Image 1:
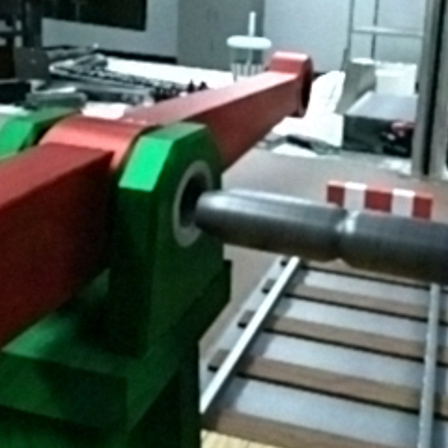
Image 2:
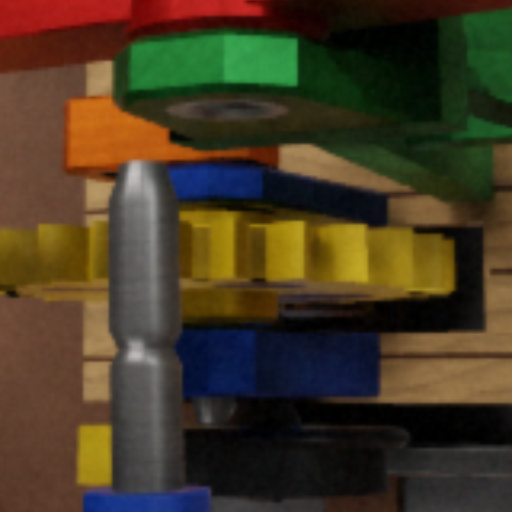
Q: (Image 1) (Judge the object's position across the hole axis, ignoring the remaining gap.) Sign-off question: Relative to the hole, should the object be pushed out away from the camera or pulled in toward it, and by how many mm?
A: Out away from the camera, 8.3 mm
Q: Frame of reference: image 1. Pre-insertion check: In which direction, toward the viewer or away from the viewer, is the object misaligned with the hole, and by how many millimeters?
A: Toward the viewer, 8.3 mm
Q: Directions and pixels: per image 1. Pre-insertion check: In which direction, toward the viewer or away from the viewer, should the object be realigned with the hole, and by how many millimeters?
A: Away from the viewer, 8.3 mm
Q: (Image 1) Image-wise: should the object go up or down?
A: Up
